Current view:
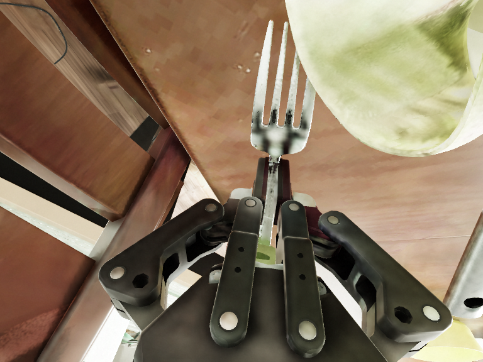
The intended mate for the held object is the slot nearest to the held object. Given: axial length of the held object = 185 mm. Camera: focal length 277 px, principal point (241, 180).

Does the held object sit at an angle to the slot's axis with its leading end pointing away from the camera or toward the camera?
Away
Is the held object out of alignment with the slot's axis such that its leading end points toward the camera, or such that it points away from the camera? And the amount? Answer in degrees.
Away, 4 degrees
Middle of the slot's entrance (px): (258, 255)
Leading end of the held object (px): (260, 243)
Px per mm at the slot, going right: 1.0
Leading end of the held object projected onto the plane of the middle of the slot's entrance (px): (258, 255)
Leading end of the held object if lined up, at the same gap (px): (260, 243)
